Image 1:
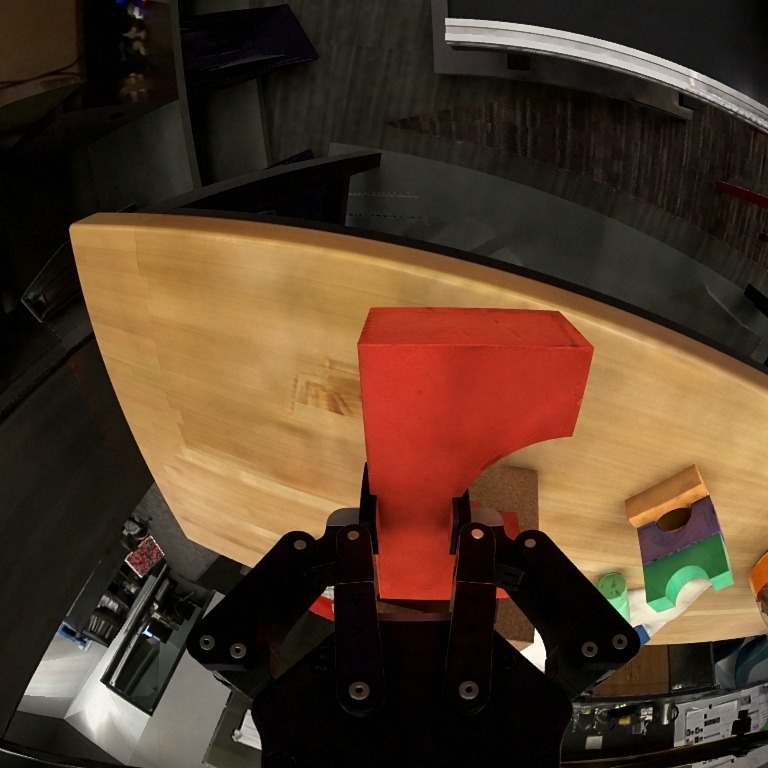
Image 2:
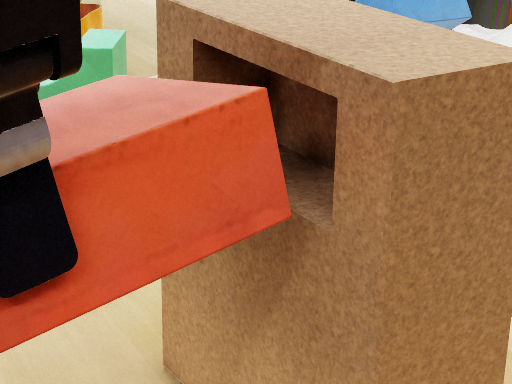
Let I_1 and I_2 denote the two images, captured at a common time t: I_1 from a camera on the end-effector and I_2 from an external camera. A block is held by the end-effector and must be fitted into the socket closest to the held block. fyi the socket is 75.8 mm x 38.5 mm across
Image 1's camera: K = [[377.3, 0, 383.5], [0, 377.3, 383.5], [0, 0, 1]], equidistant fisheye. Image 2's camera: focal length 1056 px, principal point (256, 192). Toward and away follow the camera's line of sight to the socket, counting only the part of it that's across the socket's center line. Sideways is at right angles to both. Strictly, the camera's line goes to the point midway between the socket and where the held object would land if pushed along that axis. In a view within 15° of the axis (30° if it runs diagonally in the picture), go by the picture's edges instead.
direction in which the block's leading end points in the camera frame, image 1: [0.04, 0.87, 0.49]
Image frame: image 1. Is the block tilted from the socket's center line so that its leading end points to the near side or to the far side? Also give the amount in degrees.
6 deg to the near side
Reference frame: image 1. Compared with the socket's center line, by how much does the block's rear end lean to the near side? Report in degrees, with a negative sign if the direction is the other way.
-6
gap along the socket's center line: 20 mm
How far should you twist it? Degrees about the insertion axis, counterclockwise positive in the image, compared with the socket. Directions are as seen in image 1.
-10
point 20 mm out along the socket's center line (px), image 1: (446, 573)
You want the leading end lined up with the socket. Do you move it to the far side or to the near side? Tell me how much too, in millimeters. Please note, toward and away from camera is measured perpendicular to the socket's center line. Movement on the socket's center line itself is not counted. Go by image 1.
0 mm
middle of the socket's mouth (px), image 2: (257, 128)
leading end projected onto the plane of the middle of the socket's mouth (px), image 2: (257, 129)
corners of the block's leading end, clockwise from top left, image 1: (385, 547), (504, 547), (512, 597), (379, 598)
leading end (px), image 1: (446, 573)
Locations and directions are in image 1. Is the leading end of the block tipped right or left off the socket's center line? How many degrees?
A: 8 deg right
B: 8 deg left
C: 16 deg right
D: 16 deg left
A
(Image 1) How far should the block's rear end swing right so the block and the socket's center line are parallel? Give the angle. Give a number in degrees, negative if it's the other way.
8
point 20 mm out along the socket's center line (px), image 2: (198, 139)
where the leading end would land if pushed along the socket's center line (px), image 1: (440, 585)
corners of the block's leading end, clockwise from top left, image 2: (118, 74), (266, 86), (292, 218), (144, 183)
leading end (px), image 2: (198, 140)
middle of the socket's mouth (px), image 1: (440, 586)
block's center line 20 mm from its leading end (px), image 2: (140, 163)
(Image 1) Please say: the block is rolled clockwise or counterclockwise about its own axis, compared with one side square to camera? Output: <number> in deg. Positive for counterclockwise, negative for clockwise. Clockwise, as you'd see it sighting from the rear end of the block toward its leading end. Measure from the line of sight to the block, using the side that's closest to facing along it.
9
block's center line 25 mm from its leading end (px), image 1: (450, 549)
